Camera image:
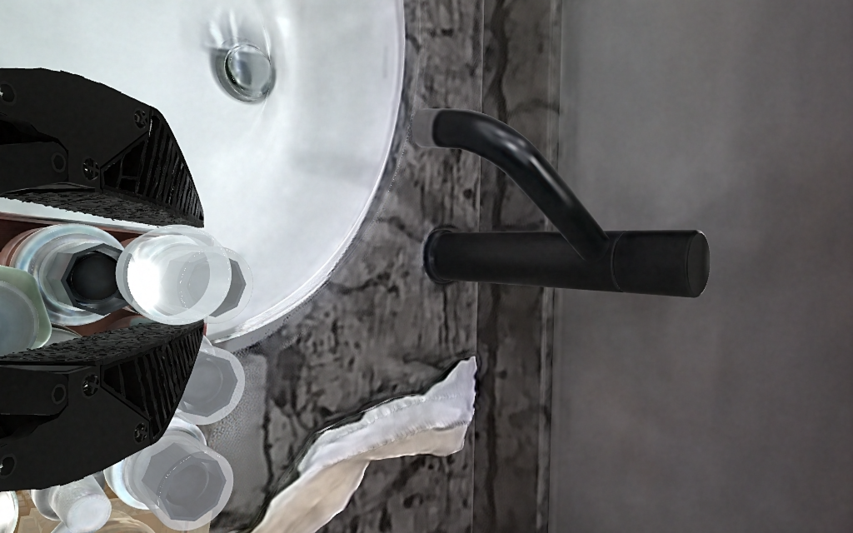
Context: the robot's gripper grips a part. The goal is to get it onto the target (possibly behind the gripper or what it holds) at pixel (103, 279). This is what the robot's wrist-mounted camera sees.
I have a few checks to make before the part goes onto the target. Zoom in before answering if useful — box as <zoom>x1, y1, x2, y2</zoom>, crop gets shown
<zoom>0, 110, 310, 420</zoom>
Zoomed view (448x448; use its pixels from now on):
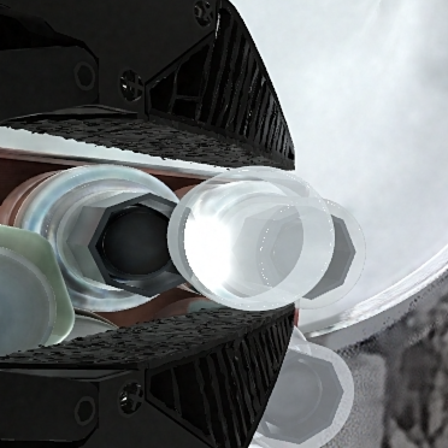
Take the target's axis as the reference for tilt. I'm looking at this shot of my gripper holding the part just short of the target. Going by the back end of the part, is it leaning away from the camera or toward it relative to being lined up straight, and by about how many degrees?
Toward the camera, 12.1°
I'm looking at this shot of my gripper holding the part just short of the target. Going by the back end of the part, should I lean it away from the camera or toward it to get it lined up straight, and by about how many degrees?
Away from the camera, 12.1°
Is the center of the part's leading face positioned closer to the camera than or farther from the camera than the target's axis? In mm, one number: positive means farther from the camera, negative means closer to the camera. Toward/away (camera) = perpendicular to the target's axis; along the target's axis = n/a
16.2
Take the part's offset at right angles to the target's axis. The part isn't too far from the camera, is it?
Yes, it is.
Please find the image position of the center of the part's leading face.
(238, 236)
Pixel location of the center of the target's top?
(149, 245)
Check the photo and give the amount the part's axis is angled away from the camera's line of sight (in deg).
7.0°
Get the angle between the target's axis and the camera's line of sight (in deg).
14.2°
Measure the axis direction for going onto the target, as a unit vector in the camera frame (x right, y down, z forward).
[-0.70, -0.04, 0.72]
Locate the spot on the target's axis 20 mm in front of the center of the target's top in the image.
(173, 250)
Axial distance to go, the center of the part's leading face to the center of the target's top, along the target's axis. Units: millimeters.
Hard to tell from nearly end-on: probably 5 to 29 mm. A look from the side would settle it.
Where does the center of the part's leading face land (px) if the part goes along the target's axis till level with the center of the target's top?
(222, 234)
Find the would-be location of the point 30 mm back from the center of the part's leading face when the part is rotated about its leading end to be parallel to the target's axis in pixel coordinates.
(286, 242)
